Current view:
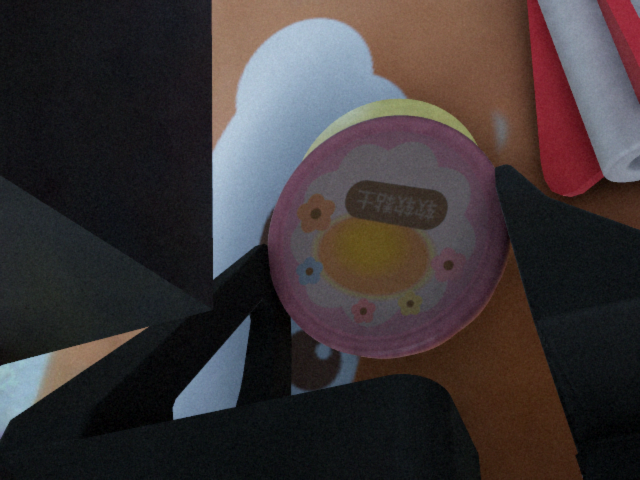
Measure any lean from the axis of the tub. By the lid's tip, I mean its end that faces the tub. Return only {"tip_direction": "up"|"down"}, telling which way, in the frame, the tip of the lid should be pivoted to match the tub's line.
{"tip_direction": "up"}
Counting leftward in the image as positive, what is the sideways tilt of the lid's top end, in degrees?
2°
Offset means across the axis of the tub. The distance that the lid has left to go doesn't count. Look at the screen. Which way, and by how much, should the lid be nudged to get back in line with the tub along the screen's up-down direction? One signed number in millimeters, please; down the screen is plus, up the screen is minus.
-14.5 mm
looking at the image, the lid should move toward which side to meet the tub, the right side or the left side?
the left side
